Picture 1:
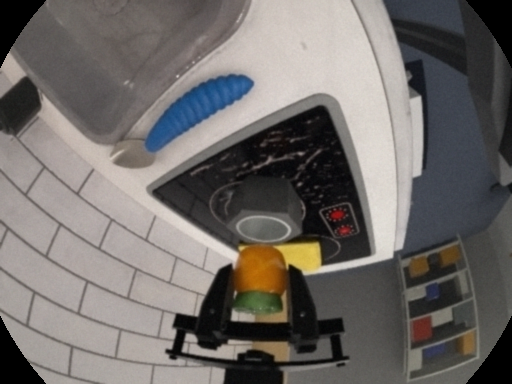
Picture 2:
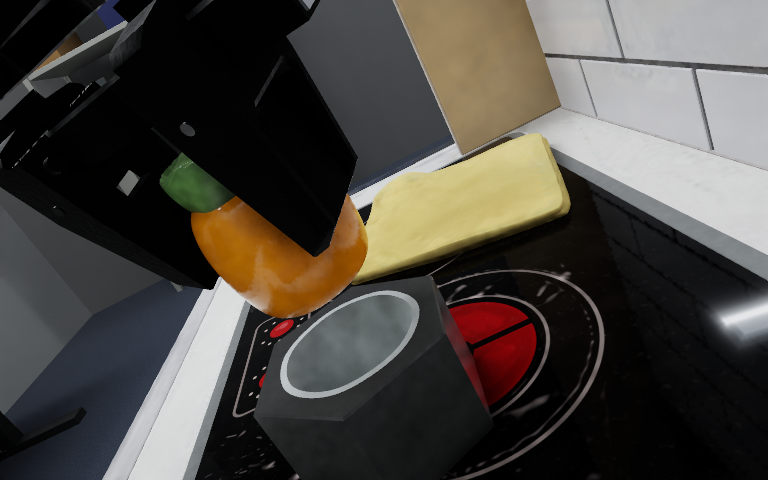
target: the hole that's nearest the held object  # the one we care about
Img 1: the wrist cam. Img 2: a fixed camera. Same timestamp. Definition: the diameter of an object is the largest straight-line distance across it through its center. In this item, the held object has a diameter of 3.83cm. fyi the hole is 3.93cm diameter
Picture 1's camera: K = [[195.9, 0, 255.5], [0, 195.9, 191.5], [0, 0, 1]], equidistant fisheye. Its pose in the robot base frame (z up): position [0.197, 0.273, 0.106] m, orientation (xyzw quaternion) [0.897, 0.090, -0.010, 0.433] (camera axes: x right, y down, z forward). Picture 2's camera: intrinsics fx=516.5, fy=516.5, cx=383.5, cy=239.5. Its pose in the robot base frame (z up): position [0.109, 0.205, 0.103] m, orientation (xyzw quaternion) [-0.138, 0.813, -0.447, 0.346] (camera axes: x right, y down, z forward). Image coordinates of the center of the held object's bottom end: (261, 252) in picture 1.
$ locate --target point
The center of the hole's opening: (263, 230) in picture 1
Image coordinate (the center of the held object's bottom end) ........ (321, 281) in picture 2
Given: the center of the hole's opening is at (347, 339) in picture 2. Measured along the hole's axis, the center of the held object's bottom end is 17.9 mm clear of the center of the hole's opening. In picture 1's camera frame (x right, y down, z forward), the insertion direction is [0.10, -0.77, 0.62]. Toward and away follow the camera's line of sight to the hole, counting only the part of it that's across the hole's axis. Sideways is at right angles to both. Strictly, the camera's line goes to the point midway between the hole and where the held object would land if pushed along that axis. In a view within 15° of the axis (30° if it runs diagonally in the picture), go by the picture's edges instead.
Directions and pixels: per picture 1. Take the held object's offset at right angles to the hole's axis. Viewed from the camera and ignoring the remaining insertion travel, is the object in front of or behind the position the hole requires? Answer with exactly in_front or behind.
behind
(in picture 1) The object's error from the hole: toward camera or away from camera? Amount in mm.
Away from camera, 2.9 mm.
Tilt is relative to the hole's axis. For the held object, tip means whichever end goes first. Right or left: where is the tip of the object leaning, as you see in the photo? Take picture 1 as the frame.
left
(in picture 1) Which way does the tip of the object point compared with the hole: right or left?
Left
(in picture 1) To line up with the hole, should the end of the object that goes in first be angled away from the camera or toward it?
toward
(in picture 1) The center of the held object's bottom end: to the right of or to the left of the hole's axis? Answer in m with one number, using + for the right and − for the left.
0.0003
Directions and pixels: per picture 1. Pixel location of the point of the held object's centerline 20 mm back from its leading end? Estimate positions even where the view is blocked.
(260, 276)
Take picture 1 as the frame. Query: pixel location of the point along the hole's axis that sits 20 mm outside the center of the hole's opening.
(261, 253)
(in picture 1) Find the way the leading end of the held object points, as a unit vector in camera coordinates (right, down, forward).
[0.07, -0.71, 0.70]
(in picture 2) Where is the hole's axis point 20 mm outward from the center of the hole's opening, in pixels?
(312, 282)
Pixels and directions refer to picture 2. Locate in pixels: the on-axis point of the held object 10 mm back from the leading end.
(300, 253)
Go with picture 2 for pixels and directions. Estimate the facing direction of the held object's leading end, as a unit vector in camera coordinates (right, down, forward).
[0.50, 0.76, 0.41]
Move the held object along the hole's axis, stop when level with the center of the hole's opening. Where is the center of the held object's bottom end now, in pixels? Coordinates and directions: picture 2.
(352, 332)
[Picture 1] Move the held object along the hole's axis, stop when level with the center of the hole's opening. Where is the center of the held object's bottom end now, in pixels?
(263, 232)
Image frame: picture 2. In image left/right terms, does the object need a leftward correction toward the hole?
Yes
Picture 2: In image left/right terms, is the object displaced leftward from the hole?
No
